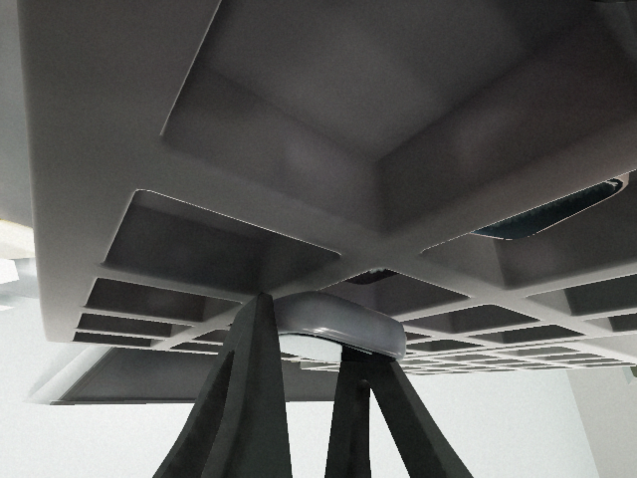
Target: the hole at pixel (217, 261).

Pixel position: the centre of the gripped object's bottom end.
(320, 311)
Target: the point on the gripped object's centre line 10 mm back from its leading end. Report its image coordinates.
(315, 345)
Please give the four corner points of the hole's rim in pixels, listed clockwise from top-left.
(134, 187), (345, 256), (257, 296), (101, 265)
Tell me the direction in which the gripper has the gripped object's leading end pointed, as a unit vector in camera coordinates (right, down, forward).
[0.16, -0.88, 0.45]
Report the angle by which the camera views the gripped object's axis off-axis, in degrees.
76
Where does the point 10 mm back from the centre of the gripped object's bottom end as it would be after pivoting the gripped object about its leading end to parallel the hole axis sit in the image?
(320, 346)
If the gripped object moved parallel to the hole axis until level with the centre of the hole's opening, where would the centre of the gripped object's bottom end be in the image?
(320, 257)
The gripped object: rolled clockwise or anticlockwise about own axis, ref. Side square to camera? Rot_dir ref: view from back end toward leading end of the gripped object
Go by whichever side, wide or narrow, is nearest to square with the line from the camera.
clockwise
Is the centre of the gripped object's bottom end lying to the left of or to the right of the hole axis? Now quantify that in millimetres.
33.4 mm right
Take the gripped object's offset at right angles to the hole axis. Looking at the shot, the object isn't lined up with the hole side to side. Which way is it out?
Right
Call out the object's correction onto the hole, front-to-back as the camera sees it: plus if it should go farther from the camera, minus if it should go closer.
+9.4 mm
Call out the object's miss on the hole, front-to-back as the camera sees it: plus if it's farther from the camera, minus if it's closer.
-9.4 mm
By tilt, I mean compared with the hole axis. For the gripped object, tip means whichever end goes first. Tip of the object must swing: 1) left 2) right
1
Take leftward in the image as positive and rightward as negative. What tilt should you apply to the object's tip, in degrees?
9°
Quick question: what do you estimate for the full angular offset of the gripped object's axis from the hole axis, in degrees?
9
